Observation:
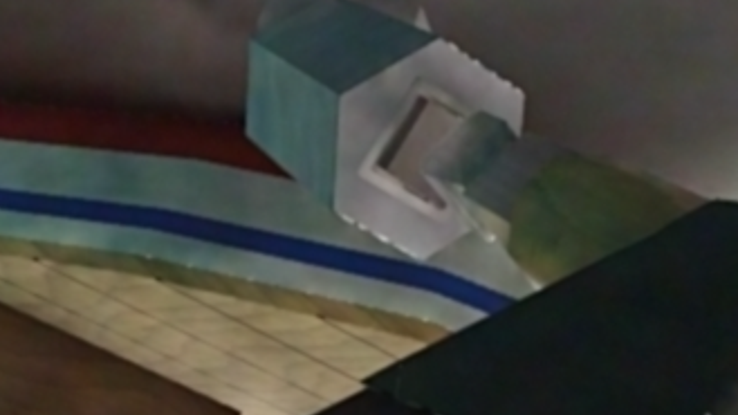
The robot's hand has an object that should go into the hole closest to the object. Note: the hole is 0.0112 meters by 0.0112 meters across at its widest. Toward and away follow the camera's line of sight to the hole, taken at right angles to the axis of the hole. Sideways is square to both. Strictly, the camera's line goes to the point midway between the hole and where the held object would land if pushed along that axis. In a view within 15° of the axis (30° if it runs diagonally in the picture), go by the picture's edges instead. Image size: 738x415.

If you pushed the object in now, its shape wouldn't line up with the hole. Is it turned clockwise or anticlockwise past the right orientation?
It's turned clockwise past it.
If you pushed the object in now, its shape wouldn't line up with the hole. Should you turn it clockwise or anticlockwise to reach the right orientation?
Turn it anticlockwise.
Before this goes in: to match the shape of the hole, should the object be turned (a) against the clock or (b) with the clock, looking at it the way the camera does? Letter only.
a
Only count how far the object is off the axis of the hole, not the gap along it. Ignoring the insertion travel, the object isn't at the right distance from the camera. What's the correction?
Bring it closer to the camera.
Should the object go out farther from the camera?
No
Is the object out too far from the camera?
Yes
